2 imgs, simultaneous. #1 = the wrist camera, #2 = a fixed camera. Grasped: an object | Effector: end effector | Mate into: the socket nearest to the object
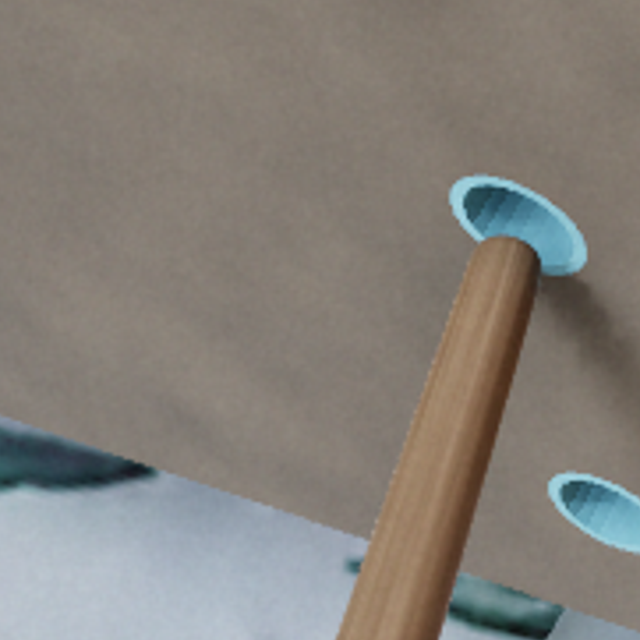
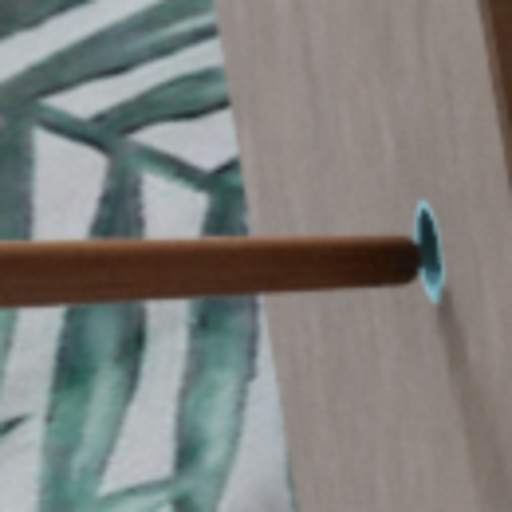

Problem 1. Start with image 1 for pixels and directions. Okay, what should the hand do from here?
Swing the object's tail end 10 degrees left and 9 degrees away from the camera, pivoting on its leading end. Then push it straight in.
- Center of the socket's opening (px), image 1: (518, 225)
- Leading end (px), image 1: (512, 248)
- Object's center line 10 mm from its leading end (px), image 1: (460, 410)
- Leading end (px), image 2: (416, 259)
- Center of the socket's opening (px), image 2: (429, 251)
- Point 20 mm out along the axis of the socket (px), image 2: (156, 288)
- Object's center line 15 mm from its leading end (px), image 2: (224, 267)
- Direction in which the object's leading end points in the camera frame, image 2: [0.89, -0.02, 0.46]
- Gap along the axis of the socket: 1 mm
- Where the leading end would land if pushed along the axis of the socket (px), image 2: (430, 257)
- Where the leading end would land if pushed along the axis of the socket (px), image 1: (521, 232)
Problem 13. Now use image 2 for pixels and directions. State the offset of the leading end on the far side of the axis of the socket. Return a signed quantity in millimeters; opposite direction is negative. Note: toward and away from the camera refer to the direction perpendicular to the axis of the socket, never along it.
0
